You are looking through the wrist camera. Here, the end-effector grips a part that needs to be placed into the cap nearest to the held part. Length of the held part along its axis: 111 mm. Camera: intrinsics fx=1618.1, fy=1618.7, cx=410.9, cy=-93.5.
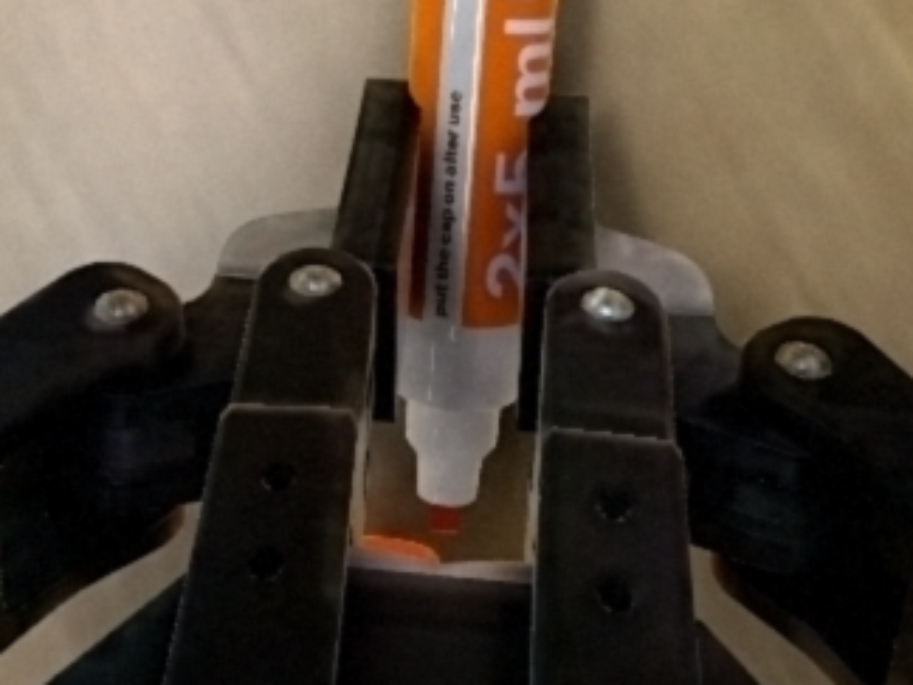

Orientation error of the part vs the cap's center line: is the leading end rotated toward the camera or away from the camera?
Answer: Away
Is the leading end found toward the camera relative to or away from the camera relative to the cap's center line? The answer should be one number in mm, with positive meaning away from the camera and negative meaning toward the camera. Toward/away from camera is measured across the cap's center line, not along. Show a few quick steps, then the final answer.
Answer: Leading end at (443, 537), cap at (378, 550)
Gap along the axis ≈ 1.7 mm
Pushed straight in, it lands at (442, 551)
Its miss has a component of 4.0 px away from the camera
Scale that way ≈ 1.92 px/mm
Offset = 4.0 / 1.92 = 2.1 mm
Answer: 2.1
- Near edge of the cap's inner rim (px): (376, 563)
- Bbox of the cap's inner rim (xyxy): [326, 537, 430, 563]
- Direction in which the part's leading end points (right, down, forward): [-0.08, 1.00, 0.05]
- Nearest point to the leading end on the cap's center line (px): (379, 535)
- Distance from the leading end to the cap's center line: 8.2 mm
